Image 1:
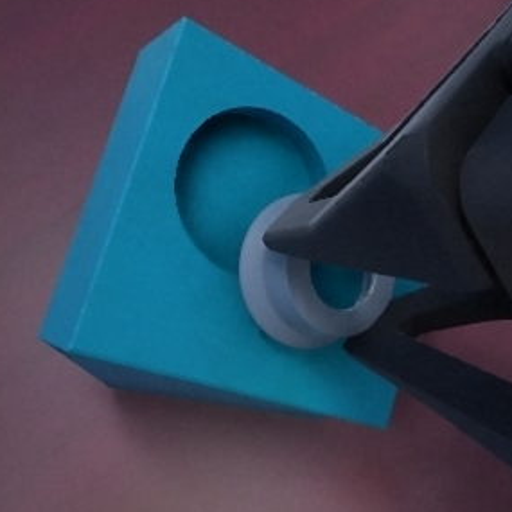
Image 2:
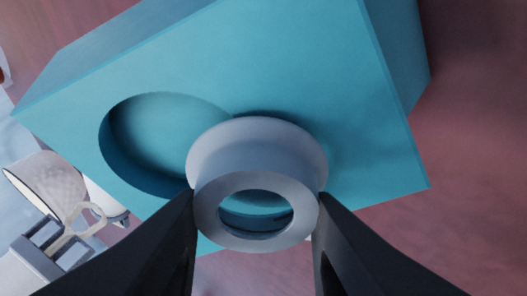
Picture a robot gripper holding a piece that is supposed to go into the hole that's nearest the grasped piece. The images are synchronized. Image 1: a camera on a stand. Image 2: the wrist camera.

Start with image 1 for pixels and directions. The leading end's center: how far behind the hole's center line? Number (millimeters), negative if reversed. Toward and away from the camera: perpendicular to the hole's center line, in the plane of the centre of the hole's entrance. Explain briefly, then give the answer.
Image 1: leading end at [308, 271], hole at [258, 193]
Image 2: leading end at [257, 172], hole at [176, 153]
Let g be the gap along the axis, d the offset away from image 1's camera, and s the offset downward in image 1
s ≈ 19.5 mm
In image 1 it looks 8.3 mm out along the axis: 0.46 g + 0.88 d - 0.11 s = 8.3
In image 2 it looks 0.1 mm out along the axis: 0.72 g - 0.65 d + 0.24 s = 0.1
Solving: g = 3.0 mm, d = 10.3 mm
=> 10.3
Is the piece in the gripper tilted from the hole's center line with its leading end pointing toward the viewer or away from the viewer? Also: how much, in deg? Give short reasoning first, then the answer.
Leading end at [308, 271]
10 mm back along its center line: [331, 270]
If it were straight, that would be at [330, 271]
The difference has a component of 1.5 px away from the viewer
At about 3.59 px/mm, that's 1.5 / 3.59 = 0.4 mm
Its rear end leans asin(0.4 / 10) = 2° that way, so its leading end points toward the viewer
=> toward, 2°
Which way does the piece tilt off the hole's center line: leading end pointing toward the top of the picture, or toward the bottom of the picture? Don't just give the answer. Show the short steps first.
Leading end at [308, 271]
10 mm back along its center line: [331, 270]
If it were straight, that would be at [330, 271]
The difference has a component of 1.4 px toward the top of the picture
At about 4.24 px/mm, that's 1.4 / 4.24 = 0.3 mm
Its rear end leans asin(0.3 / 10) = 2° that way, so its leading end points toward the bottom of the picture
=> down
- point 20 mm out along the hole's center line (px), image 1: [300, 186]
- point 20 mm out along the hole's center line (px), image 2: [161, 213]
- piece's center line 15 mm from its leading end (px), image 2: [255, 215]
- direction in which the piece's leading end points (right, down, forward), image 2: [0.01, -0.65, 0.76]
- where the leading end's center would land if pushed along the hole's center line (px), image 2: [257, 164]
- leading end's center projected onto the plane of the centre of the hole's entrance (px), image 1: [301, 271]
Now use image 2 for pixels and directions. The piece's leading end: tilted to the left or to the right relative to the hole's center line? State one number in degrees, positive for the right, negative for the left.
1
